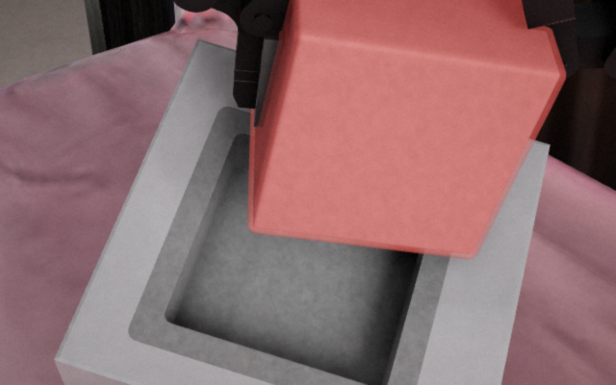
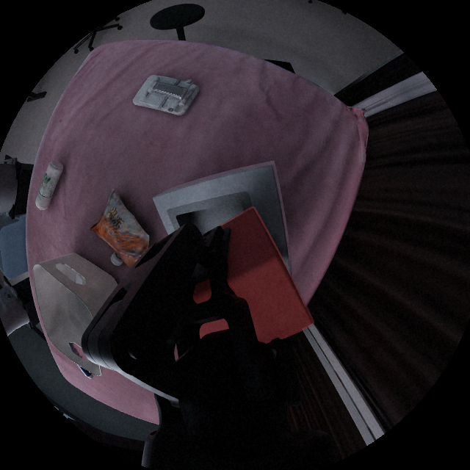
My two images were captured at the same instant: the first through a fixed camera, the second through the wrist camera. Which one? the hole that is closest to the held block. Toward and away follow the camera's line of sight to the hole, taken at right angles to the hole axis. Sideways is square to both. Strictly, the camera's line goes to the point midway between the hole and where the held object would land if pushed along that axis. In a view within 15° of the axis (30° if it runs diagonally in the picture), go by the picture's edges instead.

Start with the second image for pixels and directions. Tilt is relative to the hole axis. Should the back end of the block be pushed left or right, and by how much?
Left, 15°

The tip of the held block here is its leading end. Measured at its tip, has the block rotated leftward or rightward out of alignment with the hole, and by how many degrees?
Leftward, 15°

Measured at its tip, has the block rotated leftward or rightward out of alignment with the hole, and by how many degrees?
Leftward, 15°

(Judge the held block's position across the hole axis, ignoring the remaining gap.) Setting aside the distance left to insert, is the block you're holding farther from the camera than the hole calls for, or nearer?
Nearer

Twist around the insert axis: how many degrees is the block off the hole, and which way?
15°, counterclockwise

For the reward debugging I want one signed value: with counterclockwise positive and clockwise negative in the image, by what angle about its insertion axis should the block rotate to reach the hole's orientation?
-15°

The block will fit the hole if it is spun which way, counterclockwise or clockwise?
clockwise

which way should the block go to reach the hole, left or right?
left

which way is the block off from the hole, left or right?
right

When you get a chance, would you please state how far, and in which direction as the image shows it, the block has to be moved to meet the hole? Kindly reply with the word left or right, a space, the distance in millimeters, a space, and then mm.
left 24.1 mm

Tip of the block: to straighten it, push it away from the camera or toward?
Toward

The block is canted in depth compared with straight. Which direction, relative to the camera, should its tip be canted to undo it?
Toward the camera

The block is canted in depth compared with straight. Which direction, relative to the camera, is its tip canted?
Away from the camera
